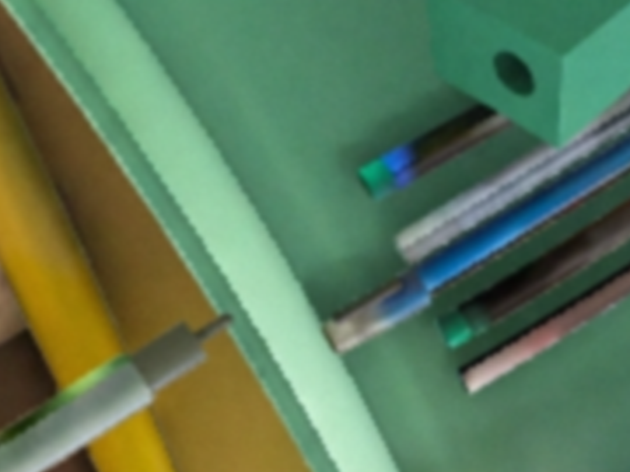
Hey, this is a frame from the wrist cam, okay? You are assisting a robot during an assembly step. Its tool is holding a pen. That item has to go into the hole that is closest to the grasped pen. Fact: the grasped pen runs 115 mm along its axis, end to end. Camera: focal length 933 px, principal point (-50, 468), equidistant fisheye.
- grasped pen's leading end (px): (233, 315)
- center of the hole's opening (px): (513, 73)
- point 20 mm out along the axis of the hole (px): (451, 122)
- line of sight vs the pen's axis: 84°
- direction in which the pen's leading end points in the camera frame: [0.82, -0.53, -0.23]
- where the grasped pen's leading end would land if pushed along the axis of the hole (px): (531, 80)
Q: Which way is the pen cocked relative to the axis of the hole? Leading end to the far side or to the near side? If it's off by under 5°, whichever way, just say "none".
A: near side
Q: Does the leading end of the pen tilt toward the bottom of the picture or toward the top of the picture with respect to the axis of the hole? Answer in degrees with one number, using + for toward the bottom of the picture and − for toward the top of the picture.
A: 4
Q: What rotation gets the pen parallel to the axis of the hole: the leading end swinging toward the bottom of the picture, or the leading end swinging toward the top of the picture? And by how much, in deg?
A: 4° up
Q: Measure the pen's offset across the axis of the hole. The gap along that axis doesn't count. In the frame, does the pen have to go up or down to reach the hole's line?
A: It has to go up in the frame.
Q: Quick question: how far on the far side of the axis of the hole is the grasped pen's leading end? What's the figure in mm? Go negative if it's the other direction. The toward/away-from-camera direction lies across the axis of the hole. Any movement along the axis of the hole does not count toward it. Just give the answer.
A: -3.4
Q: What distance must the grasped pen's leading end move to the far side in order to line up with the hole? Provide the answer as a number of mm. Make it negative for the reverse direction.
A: 3.4
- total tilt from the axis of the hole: 10°
